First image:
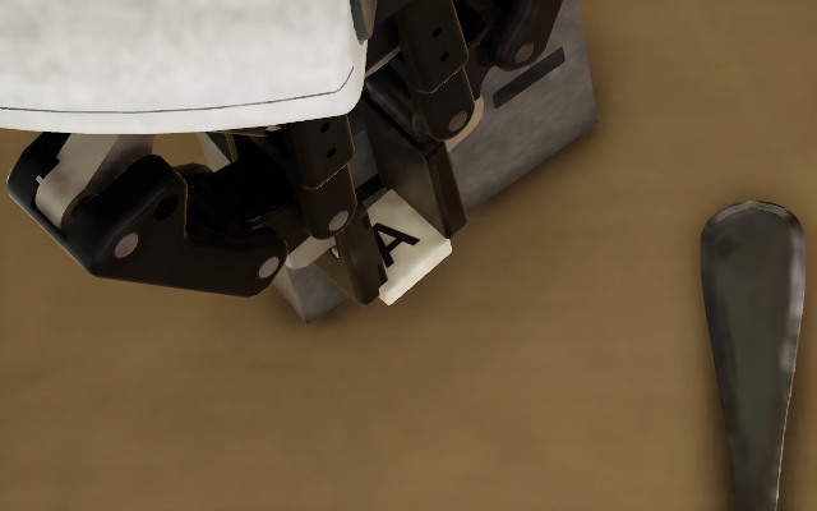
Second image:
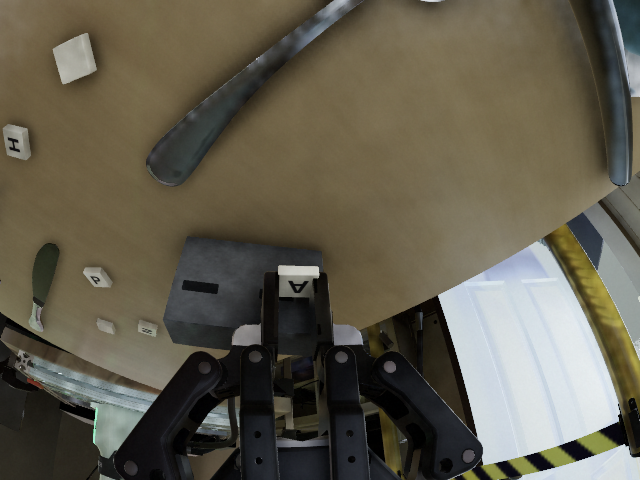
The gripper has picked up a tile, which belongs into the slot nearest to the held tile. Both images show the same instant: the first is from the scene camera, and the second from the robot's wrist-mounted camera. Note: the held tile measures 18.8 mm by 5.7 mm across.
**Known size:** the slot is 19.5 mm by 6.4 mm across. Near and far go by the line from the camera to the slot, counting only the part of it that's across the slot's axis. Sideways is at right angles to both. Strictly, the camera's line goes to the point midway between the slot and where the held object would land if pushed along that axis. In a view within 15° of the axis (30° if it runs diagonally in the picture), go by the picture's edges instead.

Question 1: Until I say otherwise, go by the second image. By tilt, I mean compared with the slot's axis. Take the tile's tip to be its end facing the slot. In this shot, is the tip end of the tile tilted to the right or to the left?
It's tilted to the right.
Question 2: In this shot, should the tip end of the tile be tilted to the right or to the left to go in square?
It should be tilted to the left.
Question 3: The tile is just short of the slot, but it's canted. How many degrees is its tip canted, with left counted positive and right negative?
-6°
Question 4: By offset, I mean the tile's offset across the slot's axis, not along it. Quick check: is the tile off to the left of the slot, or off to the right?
It's off to the right.
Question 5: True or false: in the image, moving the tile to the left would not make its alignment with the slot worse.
True
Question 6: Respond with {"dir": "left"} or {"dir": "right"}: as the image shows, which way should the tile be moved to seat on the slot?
{"dir": "left"}
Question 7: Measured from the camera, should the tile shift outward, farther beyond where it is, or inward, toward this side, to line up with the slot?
Outward
